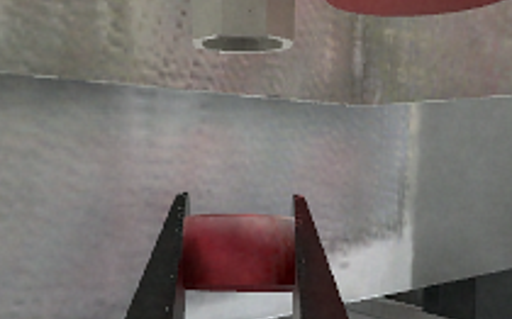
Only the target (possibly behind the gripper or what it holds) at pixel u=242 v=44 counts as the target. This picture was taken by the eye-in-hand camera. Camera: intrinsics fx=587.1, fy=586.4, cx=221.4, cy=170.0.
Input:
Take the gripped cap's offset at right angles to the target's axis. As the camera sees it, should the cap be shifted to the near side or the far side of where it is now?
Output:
the near side
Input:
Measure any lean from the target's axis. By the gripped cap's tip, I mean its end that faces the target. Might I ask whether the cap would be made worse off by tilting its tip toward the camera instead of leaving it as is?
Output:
No
